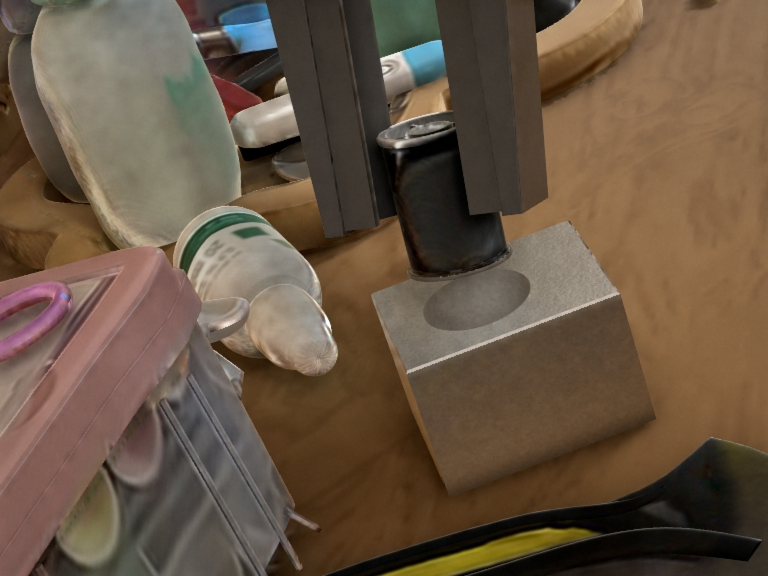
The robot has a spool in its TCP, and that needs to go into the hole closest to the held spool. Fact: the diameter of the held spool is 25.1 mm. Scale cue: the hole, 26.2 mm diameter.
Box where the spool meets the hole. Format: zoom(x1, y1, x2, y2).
zoom(350, 40, 650, 340)
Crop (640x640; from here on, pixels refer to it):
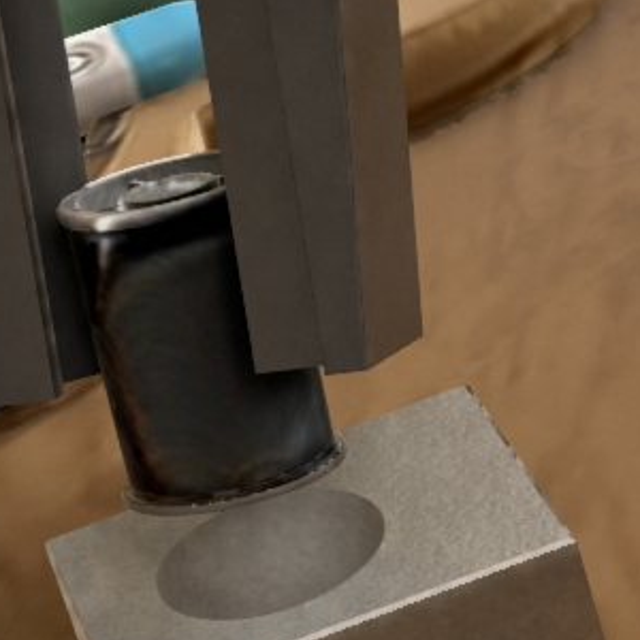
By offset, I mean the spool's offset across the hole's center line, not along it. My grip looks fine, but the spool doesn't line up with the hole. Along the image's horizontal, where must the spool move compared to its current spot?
To the right of it.
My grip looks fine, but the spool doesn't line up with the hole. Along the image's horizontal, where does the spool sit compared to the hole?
To the left of it.
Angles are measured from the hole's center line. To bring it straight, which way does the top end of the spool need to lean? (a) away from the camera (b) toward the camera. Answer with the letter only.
b
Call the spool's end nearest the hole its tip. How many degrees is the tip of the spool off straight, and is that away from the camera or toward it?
12°, toward the camera
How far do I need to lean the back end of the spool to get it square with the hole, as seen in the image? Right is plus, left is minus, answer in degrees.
-5°
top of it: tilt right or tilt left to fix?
left
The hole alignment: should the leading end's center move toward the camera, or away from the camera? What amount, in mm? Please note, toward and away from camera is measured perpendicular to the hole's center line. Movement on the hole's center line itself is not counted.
Away, 0.4 mm
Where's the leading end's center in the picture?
[235, 474]
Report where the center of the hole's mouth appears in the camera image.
[270, 553]
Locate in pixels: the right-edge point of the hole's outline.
[383, 516]
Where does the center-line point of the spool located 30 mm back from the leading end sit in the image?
[173, 213]
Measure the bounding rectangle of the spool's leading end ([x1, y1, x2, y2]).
[123, 434, 347, 516]
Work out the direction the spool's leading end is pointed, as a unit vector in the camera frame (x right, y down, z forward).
[0.23, 0.93, 0.28]
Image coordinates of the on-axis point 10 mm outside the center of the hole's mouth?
[245, 477]
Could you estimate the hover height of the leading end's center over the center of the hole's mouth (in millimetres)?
10.8 mm
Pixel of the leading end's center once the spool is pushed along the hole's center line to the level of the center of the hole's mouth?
[262, 557]
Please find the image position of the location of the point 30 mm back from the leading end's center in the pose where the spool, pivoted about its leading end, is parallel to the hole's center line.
[157, 236]
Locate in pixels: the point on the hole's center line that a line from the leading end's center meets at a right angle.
[243, 470]
